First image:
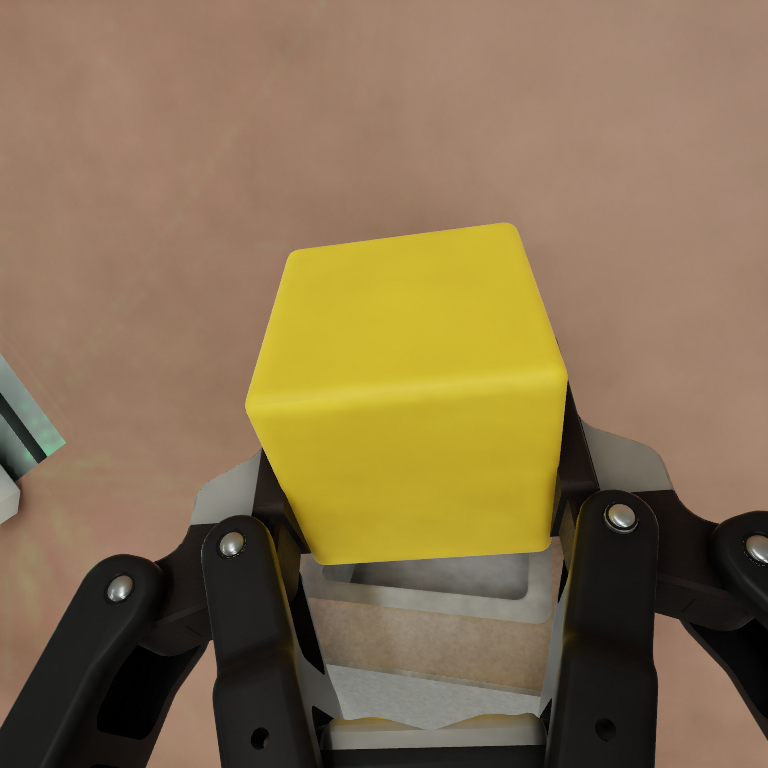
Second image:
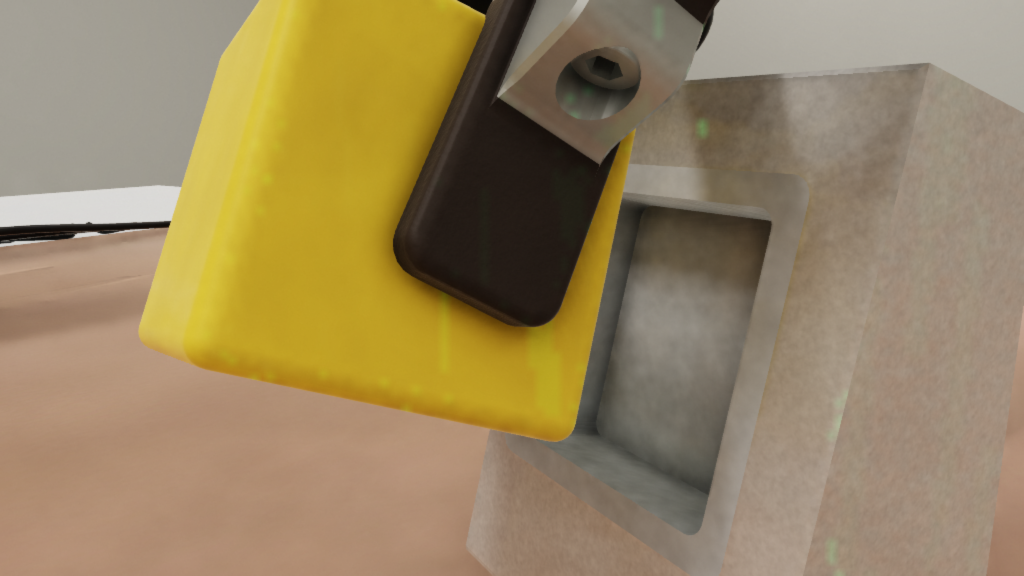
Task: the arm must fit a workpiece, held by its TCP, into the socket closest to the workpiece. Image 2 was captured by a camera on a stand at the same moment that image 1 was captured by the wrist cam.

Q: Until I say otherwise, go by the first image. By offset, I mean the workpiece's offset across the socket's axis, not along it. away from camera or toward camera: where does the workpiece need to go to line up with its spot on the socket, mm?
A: away from camera, 9 mm
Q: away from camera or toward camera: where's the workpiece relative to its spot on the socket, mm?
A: toward camera, 9 mm
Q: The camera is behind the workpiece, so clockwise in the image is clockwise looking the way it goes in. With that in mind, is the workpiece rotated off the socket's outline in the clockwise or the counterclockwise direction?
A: It's rotated off in the counterclockwise direction.
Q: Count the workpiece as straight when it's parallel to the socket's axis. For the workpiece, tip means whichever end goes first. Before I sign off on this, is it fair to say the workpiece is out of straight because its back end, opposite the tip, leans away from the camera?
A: No
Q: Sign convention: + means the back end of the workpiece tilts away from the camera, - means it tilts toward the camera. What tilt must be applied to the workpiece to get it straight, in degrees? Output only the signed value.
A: +8
